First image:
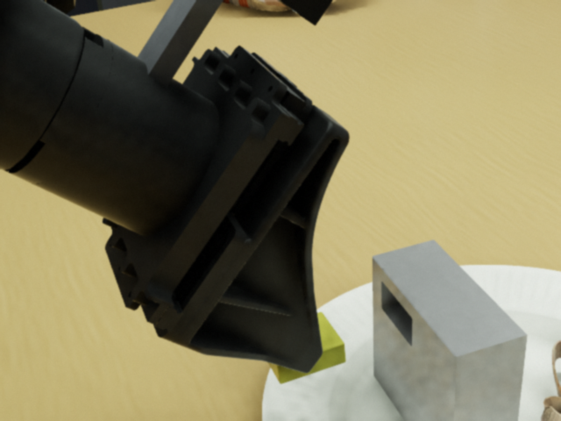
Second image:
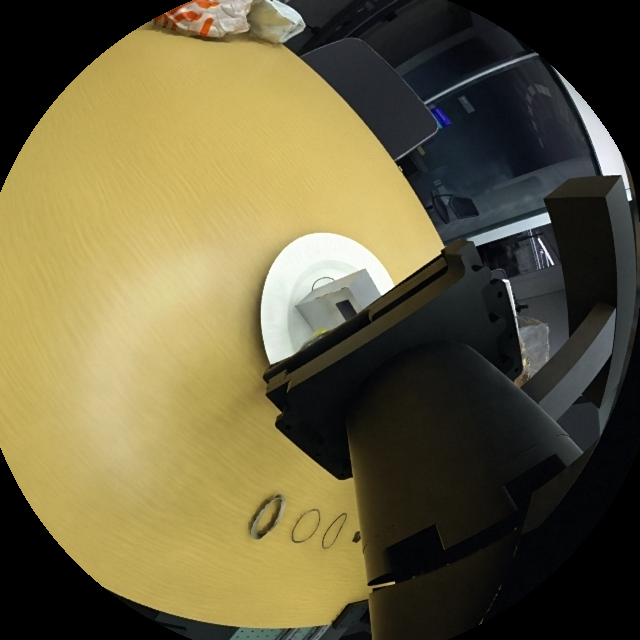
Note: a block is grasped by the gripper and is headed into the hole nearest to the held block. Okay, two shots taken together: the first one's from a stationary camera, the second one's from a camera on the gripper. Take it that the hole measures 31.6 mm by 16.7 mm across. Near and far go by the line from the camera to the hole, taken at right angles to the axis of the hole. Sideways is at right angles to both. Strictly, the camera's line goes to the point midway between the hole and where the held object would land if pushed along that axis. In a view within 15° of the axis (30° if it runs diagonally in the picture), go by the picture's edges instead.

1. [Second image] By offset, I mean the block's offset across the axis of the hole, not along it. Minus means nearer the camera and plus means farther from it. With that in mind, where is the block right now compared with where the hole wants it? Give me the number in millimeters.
+2.1 mm
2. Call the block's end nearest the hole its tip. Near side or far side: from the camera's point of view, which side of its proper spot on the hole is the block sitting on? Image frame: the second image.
Far side
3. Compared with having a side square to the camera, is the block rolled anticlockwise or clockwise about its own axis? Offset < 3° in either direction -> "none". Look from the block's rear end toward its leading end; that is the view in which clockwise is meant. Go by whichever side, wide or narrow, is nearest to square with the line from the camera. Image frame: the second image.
Clockwise
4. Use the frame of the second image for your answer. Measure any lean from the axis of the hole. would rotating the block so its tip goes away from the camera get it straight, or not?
yes
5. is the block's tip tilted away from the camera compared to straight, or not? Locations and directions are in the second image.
no
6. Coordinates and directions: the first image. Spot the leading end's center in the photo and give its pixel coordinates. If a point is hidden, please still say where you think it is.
(334, 336)
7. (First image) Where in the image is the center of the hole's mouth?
(396, 313)
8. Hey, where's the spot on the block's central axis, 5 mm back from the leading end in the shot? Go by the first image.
(323, 339)
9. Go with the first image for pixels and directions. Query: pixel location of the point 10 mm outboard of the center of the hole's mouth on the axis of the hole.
(376, 318)
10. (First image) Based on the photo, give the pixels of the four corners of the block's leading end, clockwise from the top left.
(321, 310), (344, 342), (346, 362), (323, 329)
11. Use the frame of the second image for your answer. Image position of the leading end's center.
(330, 341)
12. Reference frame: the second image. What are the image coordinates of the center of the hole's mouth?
(350, 316)
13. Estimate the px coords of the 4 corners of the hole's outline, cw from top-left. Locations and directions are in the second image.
(334, 303), (348, 299), (366, 328), (352, 331)
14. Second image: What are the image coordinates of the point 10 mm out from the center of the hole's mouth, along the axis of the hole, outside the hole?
(345, 322)
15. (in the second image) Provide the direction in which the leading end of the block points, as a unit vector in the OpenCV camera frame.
[0.56, -0.61, 0.56]
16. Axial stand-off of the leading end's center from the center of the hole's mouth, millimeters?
32.2 mm
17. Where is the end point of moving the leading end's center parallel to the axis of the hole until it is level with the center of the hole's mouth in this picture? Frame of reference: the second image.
(349, 317)
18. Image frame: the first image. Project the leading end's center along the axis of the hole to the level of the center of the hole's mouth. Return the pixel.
(397, 317)
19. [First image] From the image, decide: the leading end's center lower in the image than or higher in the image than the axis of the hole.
Lower
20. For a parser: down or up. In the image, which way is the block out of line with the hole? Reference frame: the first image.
down
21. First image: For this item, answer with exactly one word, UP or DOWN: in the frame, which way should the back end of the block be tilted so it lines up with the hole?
UP
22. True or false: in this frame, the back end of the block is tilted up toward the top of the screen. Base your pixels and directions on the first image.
False
